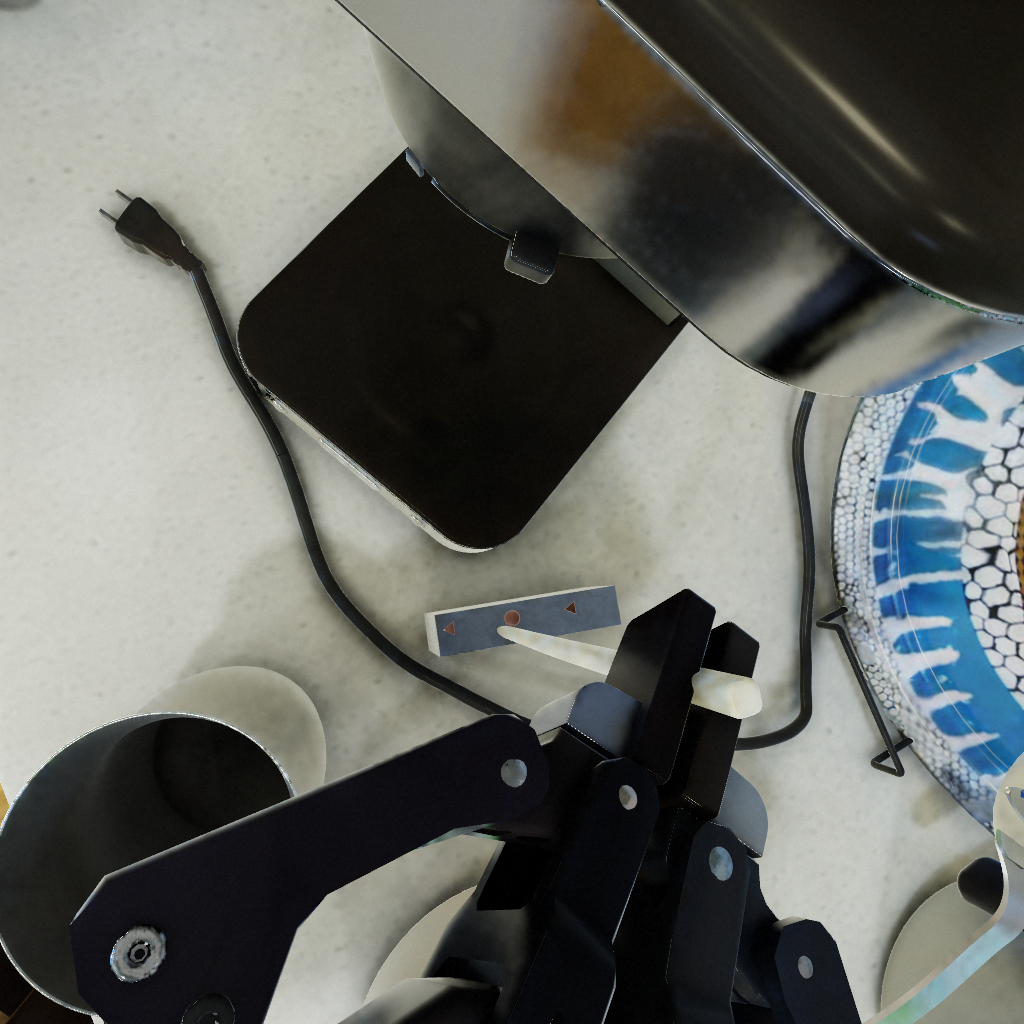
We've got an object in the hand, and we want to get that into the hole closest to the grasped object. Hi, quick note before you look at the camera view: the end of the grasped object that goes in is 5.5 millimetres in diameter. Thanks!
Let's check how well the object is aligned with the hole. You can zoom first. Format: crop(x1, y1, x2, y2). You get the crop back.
crop(450, 570, 550, 670)
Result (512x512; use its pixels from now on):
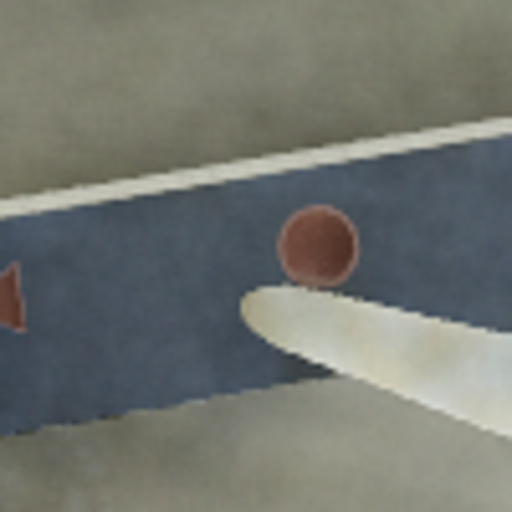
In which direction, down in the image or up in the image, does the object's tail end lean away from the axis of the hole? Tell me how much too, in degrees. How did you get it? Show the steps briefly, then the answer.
Leading end at [253, 306]
50 mm back along its center line: [368, 339]
If it were straight, that would be at [386, 330]
The difference has a component of 8.3 px down in the image
At about 13.18 px/mm, that's 8.3 / 13.18 = 0.6 mm
Its tail end leans asin(0.6 / 50) = 1° that way, so its leading end points up in the image
Answer: 1° down
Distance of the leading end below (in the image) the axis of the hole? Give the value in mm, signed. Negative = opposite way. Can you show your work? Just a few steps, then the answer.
Leading end at [253, 306], hole at [318, 247]
Gap along the axis ≈ 11.2 mm
Pushed straight in, it lands at [228, 302]
Its miss has a component of 54.3 px down in the image
Scale that way ≈ 10.79 px/mm
Offset = 54.3 / 10.79 = 5.0 mm
Answer: +5.0
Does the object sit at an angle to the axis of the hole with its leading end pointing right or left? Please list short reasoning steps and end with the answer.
Leading end at [253, 306]
50 mm back along its center line: [368, 339]
If it were straight, that would be at [386, 330]
The difference has a component of 18.2 px left
At about 12.63 px/mm, that's 18.2 / 12.63 = 1.4 mm
Its tail end leans asin(1.4 / 50) = 2° that way, so its leading end points right
Answer: Right
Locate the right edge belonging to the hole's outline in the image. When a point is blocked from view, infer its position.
[354, 247]
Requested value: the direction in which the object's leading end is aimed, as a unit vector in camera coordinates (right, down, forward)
[-0.19, 0.11, 0.97]
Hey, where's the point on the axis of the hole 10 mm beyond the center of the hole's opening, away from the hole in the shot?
[343, 249]
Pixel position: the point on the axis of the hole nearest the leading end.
[346, 249]
